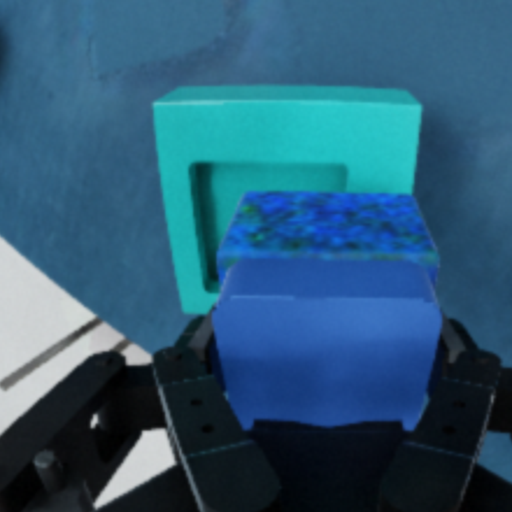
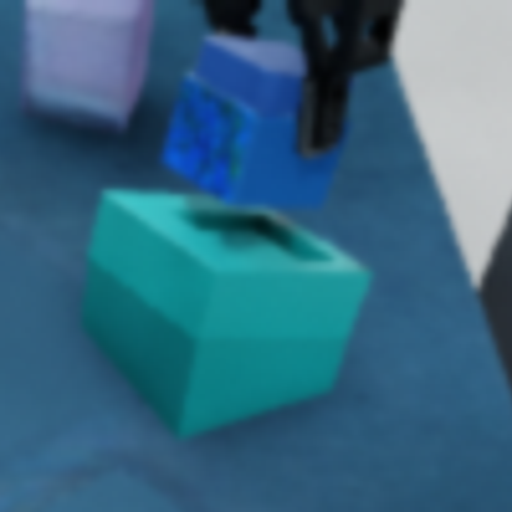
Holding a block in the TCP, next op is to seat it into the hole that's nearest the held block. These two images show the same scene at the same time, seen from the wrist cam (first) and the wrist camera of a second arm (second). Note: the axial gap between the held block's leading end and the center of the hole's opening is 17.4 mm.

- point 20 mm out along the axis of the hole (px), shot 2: (265,196)
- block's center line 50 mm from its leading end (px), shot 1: (326,355)
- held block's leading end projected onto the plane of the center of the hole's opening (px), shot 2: (231,217)
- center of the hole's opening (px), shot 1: (269,234)
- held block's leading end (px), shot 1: (327,266)
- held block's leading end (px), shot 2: (241,184)

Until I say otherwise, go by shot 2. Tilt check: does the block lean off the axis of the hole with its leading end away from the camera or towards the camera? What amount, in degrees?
away, 1°

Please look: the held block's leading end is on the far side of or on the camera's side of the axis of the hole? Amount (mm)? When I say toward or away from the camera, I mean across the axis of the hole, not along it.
far side, 21.4 mm
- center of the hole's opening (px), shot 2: (252,235)
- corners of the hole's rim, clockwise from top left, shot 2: (168,210), (262,213), (338,261), (241,260)
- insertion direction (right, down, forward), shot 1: [-0.03, -0.49, 0.87]
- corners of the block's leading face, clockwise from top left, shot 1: (240,190), (416,193), (399,328), (253,326)
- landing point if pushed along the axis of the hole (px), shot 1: (326,244)
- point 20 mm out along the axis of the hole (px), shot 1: (263,259)

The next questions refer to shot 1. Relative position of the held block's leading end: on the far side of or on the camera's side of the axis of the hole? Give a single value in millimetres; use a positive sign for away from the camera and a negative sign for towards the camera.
2.4
